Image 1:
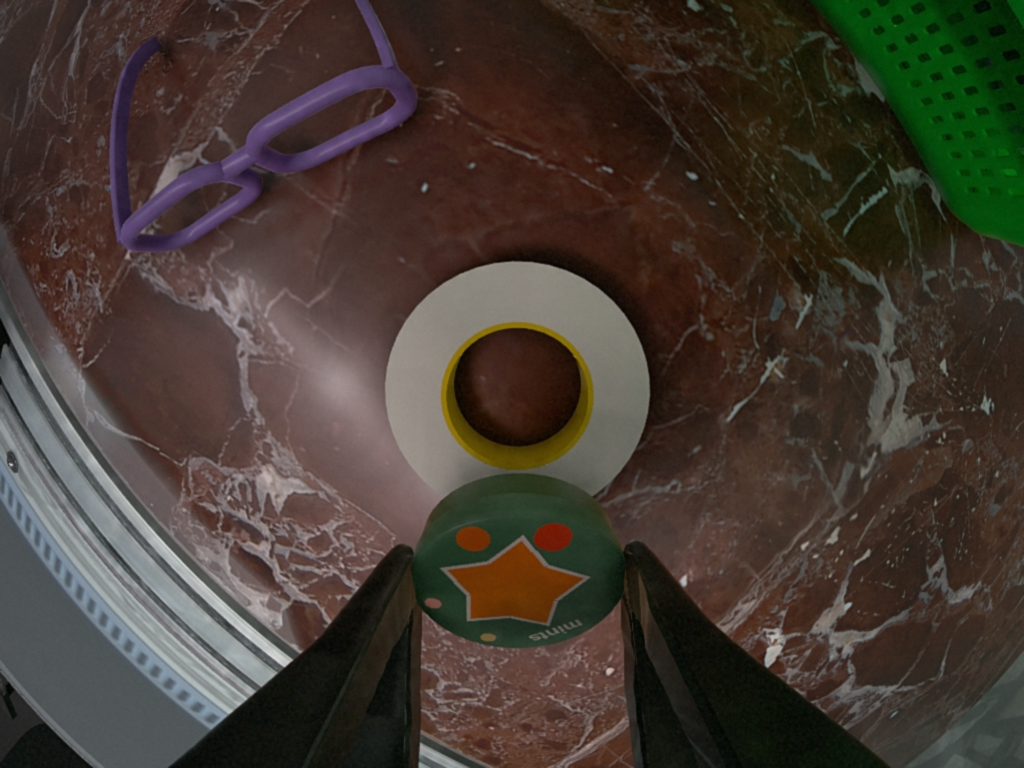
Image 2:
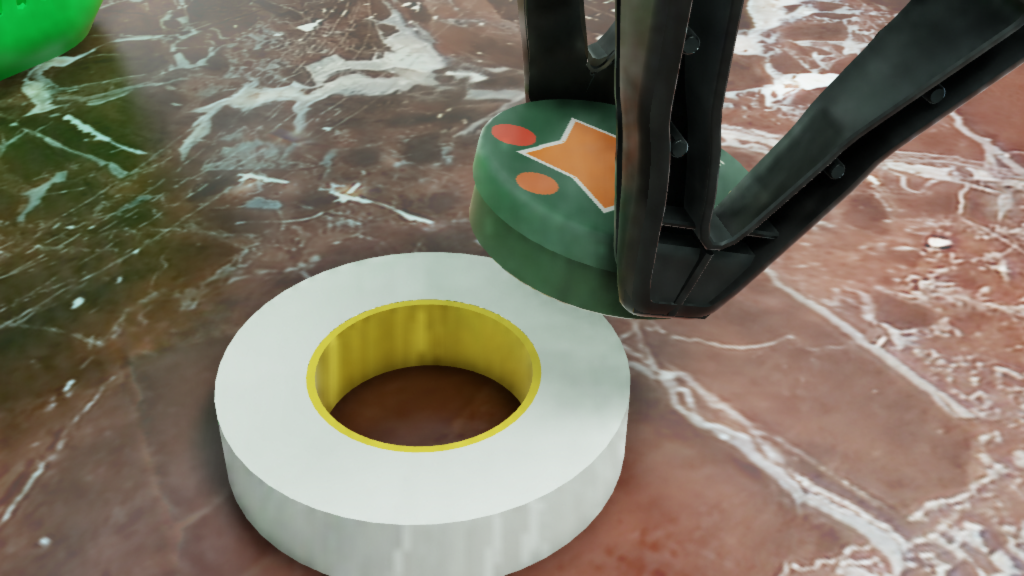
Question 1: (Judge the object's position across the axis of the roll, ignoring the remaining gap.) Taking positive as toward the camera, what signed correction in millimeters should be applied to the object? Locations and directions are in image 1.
+31 mm
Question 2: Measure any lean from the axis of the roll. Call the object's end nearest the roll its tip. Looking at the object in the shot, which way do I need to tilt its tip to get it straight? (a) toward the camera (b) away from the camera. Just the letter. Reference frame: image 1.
b
